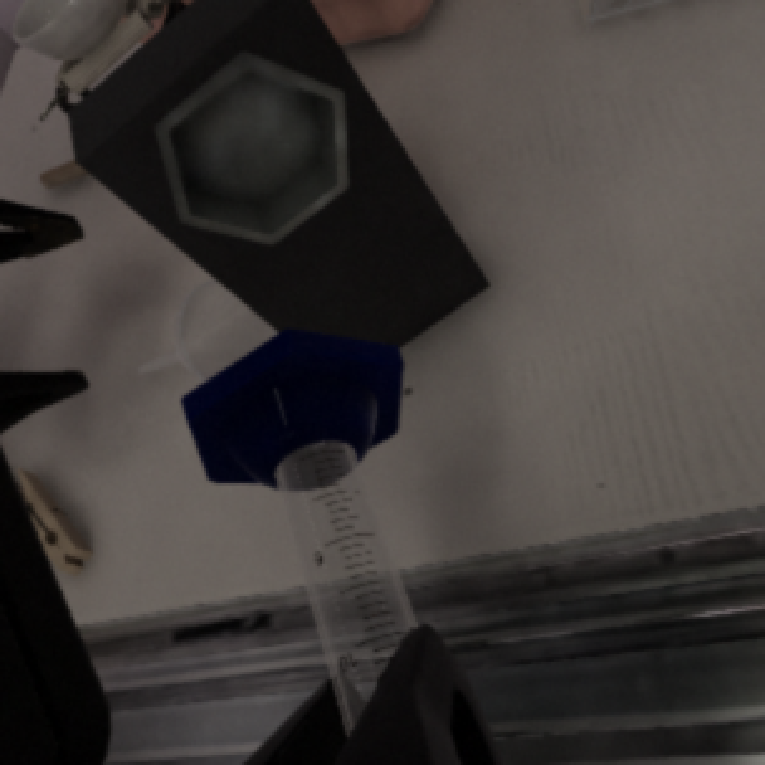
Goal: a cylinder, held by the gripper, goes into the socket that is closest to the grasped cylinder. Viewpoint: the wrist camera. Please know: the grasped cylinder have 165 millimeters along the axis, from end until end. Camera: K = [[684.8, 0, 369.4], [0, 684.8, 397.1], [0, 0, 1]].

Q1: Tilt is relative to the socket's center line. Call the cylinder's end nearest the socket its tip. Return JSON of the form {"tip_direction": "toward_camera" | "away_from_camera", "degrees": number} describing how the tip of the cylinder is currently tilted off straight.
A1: {"tip_direction": "toward_camera", "degrees": 3}
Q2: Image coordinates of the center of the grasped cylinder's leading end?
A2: (297, 408)
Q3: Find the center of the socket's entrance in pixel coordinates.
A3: (259, 159)
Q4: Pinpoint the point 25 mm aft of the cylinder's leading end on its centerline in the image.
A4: (324, 493)
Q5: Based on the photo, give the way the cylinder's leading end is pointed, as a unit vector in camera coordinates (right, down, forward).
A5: [-0.31, -0.77, 0.56]
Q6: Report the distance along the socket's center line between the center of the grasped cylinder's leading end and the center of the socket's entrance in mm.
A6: 109.3 mm
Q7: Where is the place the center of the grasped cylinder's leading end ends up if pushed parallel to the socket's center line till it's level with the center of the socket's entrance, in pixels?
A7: (209, 174)
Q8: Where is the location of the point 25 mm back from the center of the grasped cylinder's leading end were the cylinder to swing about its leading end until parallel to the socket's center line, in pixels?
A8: (328, 489)
